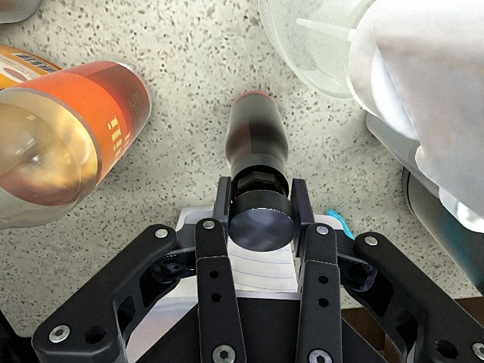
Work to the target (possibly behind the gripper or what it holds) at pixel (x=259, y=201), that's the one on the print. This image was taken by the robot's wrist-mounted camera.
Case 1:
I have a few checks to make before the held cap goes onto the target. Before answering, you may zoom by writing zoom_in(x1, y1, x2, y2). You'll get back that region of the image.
zoom_in(190, 140, 310, 260)
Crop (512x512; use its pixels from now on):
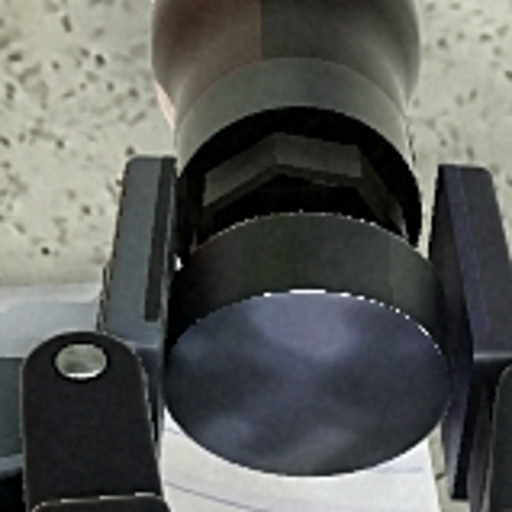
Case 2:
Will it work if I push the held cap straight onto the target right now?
Not yet. Tilt the held cap's back end 3 degrees right and 15 degrees toward the camera, pivoting on its leading end. Then slide it straight on.
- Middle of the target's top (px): (298, 260)
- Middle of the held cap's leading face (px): (305, 309)
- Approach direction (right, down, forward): [0.02, -0.46, 0.89]
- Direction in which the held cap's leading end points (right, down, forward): [0.04, -0.67, 0.74]
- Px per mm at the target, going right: 8.2
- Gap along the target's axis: 11.0 mm
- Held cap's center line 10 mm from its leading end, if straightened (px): (309, 358)
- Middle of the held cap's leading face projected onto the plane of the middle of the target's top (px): (302, 260)
